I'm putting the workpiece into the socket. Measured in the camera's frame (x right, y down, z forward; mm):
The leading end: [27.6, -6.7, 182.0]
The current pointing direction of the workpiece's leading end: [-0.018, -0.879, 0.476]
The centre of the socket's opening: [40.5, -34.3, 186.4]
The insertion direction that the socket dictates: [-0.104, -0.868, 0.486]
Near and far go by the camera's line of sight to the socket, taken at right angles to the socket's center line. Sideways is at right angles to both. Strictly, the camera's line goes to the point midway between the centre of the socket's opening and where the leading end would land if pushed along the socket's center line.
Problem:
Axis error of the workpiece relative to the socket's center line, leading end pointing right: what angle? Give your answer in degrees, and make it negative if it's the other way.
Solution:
5
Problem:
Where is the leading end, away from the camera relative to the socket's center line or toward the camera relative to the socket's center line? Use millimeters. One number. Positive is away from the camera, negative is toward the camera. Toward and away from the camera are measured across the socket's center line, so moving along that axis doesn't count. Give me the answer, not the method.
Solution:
4.8
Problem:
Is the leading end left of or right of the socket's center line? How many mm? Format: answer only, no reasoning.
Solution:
left, 17.7 mm
